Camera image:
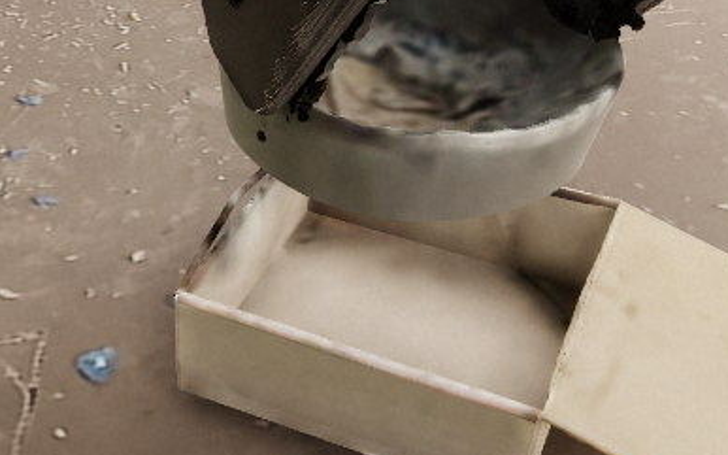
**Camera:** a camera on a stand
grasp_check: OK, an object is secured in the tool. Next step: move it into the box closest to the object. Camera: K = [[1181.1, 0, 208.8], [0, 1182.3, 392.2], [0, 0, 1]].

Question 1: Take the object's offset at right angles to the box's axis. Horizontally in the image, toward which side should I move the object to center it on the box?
The right.

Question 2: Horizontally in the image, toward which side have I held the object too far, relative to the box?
The left.

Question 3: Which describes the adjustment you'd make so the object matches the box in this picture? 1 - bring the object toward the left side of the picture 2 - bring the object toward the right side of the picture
2
